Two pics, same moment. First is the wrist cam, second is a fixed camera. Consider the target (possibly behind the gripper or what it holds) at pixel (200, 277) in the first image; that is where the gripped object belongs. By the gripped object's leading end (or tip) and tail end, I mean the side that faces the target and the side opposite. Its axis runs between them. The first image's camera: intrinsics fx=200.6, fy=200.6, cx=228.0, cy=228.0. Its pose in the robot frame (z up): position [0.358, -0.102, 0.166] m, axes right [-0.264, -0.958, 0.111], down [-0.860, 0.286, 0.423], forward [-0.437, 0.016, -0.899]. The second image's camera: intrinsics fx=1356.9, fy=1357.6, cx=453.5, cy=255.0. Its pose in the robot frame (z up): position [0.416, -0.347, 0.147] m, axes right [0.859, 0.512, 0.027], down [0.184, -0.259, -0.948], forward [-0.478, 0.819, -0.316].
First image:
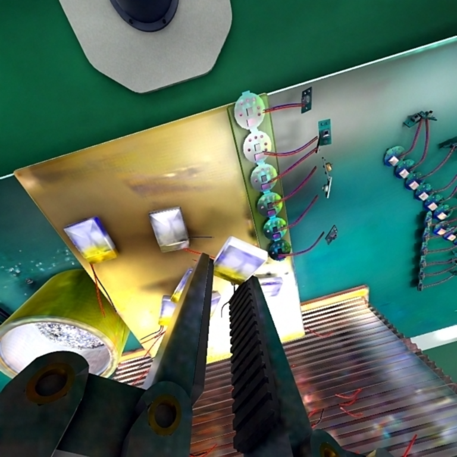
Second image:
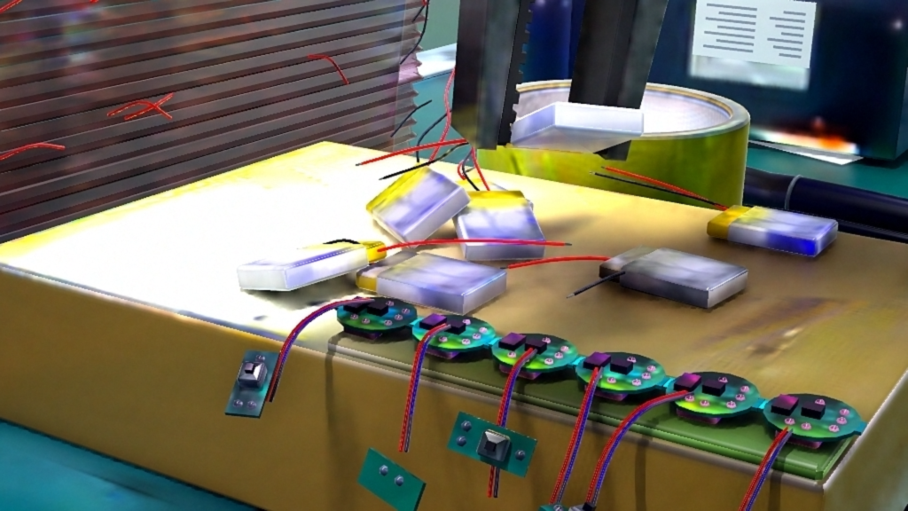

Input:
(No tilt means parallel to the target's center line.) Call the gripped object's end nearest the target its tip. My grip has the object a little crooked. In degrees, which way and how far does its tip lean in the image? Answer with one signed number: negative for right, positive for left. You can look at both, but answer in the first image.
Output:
-17°
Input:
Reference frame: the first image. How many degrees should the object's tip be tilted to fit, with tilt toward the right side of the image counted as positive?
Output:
-17°
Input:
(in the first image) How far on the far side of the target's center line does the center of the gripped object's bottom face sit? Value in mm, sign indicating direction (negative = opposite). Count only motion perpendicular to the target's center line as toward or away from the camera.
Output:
-15.1
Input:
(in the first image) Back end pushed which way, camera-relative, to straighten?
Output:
Toward the camera.
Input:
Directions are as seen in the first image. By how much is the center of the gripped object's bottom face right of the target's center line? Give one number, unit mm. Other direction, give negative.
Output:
22.6
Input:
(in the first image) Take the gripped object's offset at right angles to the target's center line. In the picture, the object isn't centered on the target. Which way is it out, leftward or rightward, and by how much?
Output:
Rightward, 22.6 mm
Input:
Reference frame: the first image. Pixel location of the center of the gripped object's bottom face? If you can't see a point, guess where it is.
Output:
[235, 286]
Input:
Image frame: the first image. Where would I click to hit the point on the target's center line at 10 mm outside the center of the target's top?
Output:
[200, 286]
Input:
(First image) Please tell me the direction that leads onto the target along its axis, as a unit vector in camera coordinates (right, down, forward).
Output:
[-0.11, -0.42, 0.90]
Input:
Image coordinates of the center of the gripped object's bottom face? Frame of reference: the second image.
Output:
[476, 161]
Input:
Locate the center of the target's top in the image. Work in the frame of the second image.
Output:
[490, 255]
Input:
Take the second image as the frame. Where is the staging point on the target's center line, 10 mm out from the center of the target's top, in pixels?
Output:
[491, 216]
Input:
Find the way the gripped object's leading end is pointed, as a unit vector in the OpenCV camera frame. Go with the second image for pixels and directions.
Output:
[-0.02, 1.00, -0.09]
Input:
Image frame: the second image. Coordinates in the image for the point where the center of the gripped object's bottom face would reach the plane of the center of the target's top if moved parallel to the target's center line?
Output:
[472, 292]
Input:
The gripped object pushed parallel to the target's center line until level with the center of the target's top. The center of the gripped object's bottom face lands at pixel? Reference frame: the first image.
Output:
[229, 258]
